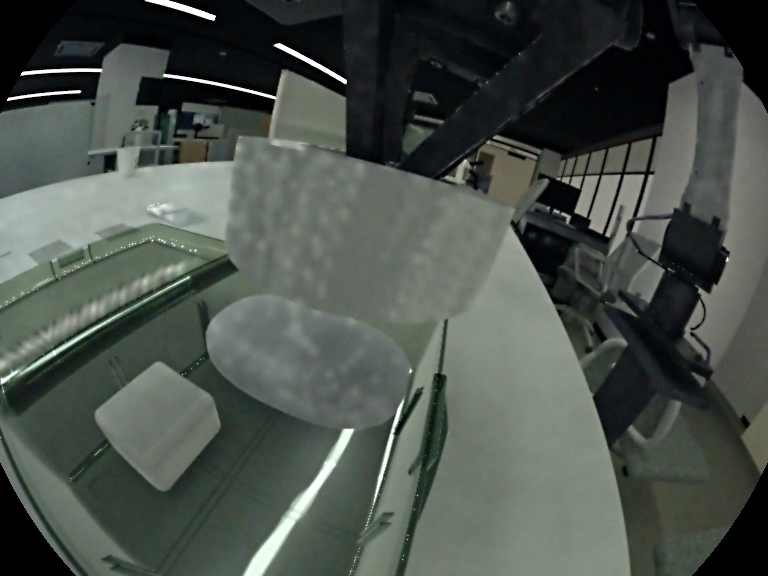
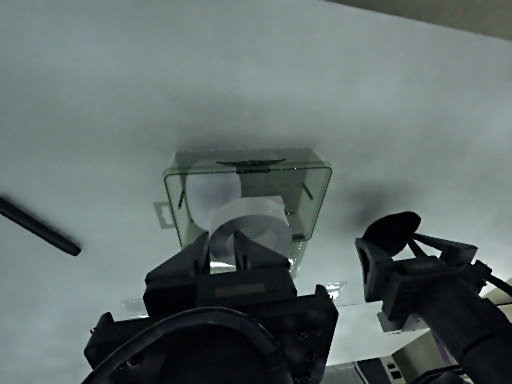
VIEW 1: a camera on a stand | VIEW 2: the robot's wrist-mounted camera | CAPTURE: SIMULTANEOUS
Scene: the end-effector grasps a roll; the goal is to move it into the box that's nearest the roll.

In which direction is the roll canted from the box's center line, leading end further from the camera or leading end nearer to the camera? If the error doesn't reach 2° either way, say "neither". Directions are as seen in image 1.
neither
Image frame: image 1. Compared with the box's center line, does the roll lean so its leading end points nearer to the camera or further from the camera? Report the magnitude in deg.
further, 1.2°
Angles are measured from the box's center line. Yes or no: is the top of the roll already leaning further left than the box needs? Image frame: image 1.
no
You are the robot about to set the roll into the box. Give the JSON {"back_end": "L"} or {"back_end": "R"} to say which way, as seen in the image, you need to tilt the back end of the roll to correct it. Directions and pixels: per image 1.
{"back_end": "L"}
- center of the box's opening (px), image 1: [255, 346]
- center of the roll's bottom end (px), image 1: [360, 244]
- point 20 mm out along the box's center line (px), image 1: [255, 289]
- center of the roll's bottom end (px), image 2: [248, 224]
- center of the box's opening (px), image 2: [250, 214]
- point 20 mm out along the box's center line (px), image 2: [253, 228]
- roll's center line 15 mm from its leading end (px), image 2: [250, 237]
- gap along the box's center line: 37.6 mm
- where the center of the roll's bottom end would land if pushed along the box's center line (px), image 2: [243, 197]
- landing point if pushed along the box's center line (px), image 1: [339, 360]
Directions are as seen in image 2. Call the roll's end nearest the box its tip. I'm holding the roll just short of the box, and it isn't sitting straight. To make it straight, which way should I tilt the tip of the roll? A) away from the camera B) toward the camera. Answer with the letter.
B
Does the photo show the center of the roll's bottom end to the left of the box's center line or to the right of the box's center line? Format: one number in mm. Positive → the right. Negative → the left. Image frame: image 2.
-4.4
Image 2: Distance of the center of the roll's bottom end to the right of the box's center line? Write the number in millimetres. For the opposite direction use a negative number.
-4.4
